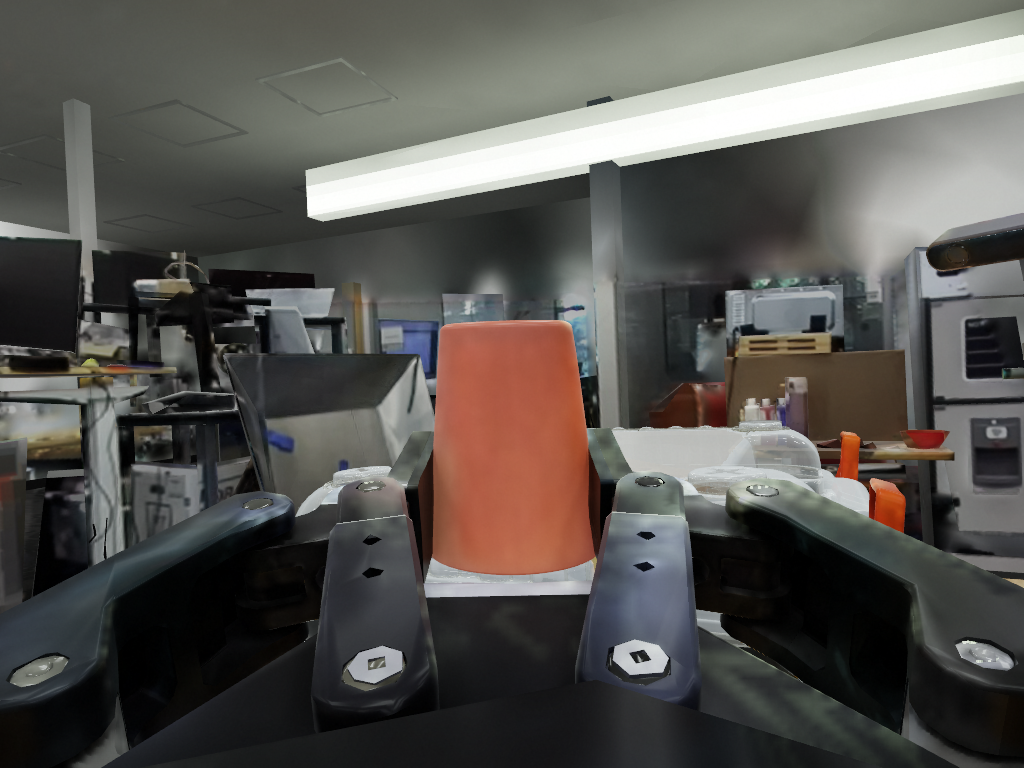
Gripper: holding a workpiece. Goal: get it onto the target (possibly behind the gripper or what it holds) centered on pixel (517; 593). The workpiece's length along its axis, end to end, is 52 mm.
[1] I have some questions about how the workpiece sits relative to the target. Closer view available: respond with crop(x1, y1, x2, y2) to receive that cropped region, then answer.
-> crop(310, 250, 690, 630)
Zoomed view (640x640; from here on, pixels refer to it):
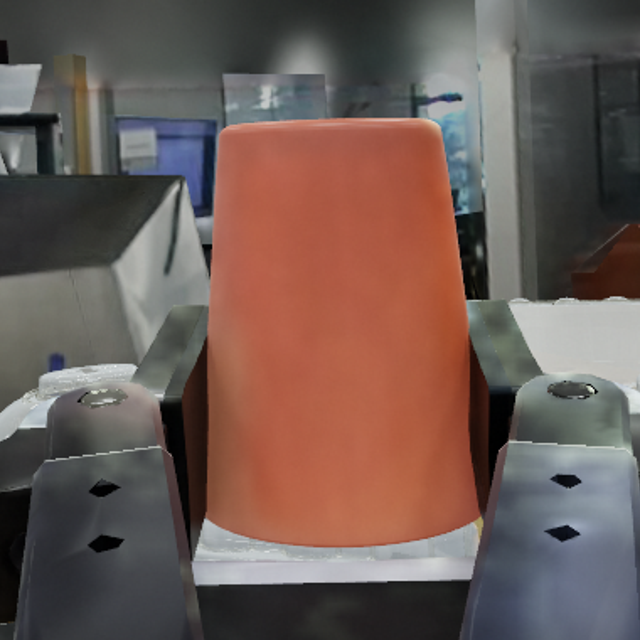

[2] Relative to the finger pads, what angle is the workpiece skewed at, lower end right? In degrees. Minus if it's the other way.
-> 1

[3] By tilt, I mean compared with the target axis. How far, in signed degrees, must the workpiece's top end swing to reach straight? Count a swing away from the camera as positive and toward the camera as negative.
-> +3°

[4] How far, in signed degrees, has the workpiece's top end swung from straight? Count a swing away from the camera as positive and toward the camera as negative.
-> -3°

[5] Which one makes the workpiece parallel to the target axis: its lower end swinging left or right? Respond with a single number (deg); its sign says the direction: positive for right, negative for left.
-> 0

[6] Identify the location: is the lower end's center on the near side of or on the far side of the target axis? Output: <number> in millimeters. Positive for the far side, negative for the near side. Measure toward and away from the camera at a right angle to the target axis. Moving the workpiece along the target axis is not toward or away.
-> 2

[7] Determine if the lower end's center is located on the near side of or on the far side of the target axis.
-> Far side
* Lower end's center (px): (344, 500)
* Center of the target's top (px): (349, 578)
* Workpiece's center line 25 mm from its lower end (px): (337, 321)
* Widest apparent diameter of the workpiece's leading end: 293 px
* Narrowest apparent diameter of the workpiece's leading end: 94 px
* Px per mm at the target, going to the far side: 2.5
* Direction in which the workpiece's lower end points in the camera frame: [0.04, 1.00, 0.07]
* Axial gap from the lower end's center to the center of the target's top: 10 mm
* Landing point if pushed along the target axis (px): (347, 572)
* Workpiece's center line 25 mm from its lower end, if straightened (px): (336, 320)
